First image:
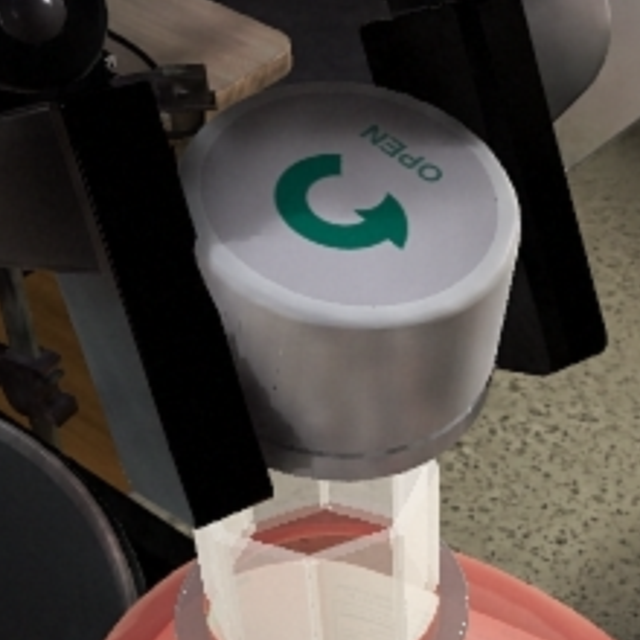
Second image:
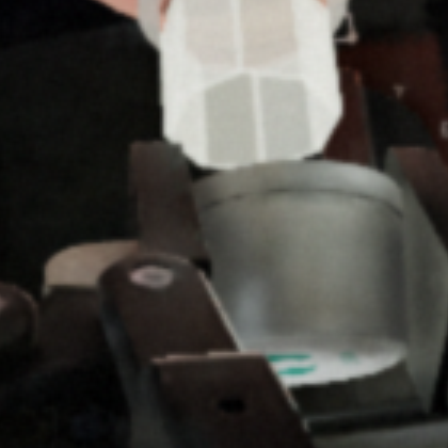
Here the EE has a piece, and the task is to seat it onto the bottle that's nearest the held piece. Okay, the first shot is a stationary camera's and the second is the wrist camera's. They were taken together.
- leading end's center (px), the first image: [335, 352]
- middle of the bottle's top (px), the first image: [311, 469]
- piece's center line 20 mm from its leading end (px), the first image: [350, 216]
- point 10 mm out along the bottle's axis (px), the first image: [306, 401]
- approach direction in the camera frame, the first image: [-0.11, 0.71, 0.69]
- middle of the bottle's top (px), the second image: [251, 123]
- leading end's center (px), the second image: [288, 200]
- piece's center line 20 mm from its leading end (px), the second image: [296, 340]
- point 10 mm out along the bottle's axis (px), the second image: [256, 181]
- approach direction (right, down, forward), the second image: [0.01, -0.83, 0.55]
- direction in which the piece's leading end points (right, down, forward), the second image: [0.01, -0.93, 0.38]
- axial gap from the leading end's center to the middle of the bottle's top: 14 mm
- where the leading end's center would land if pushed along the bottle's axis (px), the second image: [280, 119]
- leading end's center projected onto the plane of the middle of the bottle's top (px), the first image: [340, 447]
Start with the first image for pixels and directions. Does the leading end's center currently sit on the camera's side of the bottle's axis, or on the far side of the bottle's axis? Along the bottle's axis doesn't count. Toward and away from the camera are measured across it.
far side
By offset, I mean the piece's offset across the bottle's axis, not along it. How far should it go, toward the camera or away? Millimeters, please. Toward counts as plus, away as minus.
+3 mm
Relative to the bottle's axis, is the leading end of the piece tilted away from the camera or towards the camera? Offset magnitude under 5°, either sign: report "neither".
away
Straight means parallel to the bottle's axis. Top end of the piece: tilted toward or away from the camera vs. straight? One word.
toward
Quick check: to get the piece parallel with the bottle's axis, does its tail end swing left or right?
left
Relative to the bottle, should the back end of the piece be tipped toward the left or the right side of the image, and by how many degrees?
Toward the left side, 5 degrees
